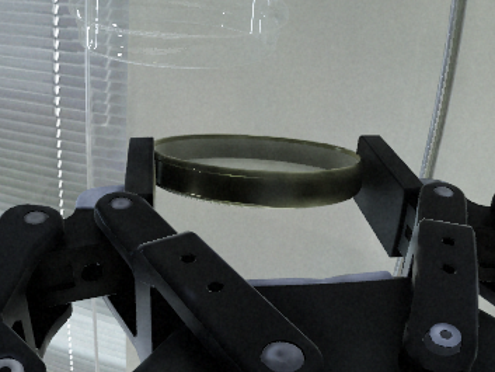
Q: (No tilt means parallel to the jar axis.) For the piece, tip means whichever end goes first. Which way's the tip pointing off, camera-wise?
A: Away from the camera.
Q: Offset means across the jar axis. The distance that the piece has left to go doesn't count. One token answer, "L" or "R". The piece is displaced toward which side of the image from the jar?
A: R
